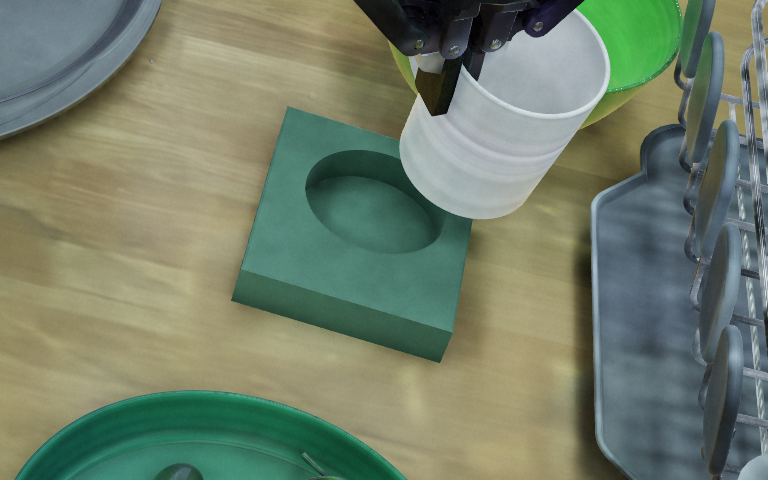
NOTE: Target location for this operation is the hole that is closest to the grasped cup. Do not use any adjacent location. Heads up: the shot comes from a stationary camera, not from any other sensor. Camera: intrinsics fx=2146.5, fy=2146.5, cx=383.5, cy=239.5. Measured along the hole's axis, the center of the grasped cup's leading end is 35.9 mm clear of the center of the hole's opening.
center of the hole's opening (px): (376, 200)
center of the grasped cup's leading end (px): (465, 162)
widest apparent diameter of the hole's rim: 146 px
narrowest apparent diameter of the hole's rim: 96 px
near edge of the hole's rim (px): (357, 247)
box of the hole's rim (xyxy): [305, 150, 446, 253]
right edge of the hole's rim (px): (444, 227)
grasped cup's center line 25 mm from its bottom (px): (484, 129)
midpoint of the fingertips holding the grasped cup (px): (443, 94)
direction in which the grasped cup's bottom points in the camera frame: [-0.30, 0.55, 0.78]
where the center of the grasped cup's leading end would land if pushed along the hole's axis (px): (443, 217)
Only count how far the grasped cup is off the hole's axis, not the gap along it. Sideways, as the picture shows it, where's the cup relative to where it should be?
Too far right
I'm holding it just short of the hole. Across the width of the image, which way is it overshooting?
To the right.
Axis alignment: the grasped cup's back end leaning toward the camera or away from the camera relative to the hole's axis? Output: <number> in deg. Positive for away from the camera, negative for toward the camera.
-9
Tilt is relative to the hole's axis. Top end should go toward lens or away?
away
